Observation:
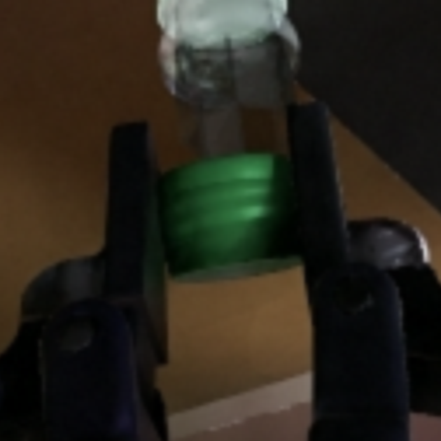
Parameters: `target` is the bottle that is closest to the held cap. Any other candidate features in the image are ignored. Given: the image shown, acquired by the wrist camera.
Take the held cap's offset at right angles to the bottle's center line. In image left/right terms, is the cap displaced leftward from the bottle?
Yes

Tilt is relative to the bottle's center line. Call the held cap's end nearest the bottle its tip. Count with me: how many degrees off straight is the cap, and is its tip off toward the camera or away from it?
17 degrees, toward the camera.

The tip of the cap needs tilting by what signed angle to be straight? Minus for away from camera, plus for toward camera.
-17°

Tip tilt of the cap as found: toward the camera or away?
As found, the tip is tilted 17° toward the camera.
